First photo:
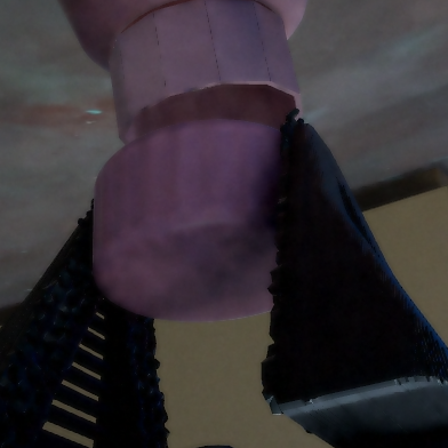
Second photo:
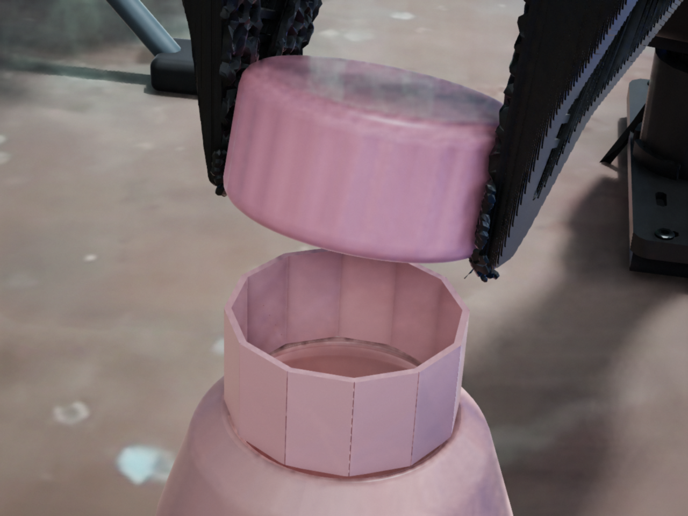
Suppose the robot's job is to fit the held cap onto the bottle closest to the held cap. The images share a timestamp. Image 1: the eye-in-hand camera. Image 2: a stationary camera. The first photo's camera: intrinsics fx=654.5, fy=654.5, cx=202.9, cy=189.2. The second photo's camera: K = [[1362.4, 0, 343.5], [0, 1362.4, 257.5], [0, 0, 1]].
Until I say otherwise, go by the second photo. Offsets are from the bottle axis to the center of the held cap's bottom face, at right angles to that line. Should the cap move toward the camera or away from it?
toward

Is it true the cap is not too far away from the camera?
No

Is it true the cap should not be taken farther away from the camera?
Yes

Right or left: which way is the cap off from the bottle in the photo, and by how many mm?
Right, 1.2 mm

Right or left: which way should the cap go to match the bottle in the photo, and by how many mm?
Left, 1.2 mm

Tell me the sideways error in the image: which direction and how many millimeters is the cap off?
Right, 1.2 mm

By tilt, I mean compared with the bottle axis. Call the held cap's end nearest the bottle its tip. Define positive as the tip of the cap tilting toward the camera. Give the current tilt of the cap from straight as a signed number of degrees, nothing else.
13

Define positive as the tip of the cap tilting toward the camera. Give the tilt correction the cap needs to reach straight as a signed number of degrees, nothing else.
-13

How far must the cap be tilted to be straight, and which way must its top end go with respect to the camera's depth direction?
13 degrees, top end toward the camera

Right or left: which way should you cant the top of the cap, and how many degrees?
Left, 8 degrees
